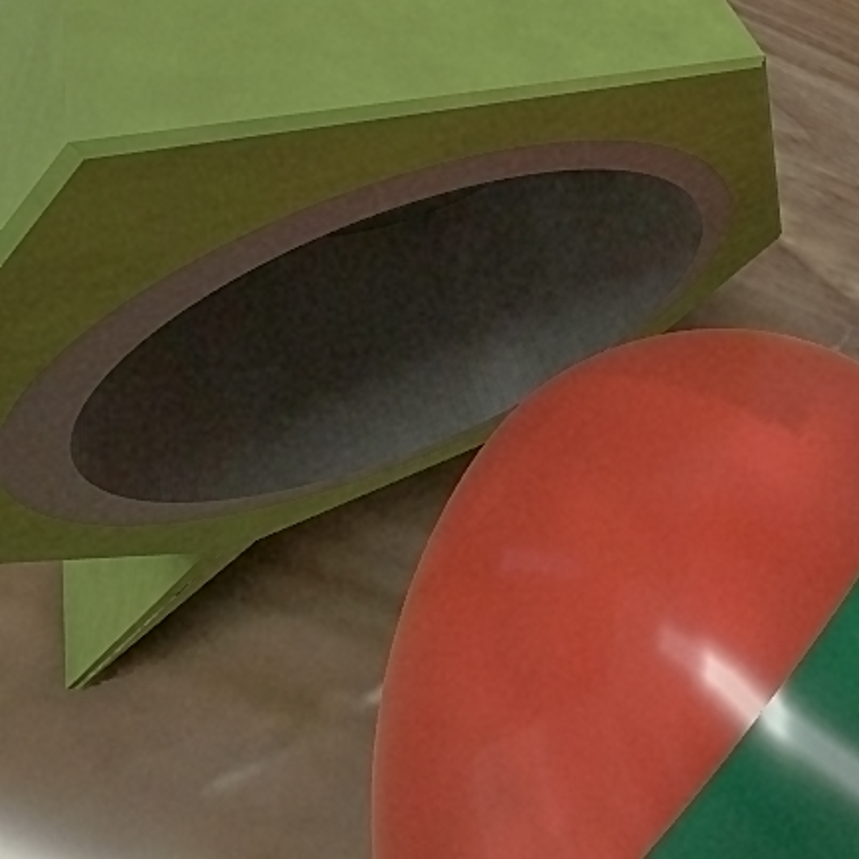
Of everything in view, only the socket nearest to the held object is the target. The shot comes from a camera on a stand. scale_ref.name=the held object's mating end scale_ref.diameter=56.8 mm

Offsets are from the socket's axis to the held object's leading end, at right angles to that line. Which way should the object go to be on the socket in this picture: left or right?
left
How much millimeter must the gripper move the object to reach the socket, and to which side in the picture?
5.0 mm to the left
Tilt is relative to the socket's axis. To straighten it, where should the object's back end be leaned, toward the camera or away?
It should be leaned toward the camera.
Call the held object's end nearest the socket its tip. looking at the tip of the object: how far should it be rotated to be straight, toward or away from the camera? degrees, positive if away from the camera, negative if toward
+4°
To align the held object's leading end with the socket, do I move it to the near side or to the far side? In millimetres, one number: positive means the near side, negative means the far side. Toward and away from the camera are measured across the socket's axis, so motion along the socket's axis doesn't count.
-2.2
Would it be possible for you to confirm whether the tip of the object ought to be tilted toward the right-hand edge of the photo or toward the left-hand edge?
It ought to be tilted toward the right-hand edge.
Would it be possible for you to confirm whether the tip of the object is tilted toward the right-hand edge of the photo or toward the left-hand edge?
It is tilted toward the left-hand edge.
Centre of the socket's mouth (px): (456, 344)
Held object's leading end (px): (532, 397)
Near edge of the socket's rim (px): (396, 207)
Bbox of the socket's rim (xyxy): [70, 169, 702, 502]
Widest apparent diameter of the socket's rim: 674 px
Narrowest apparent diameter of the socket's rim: 233 px
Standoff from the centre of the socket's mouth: 9.1 mm
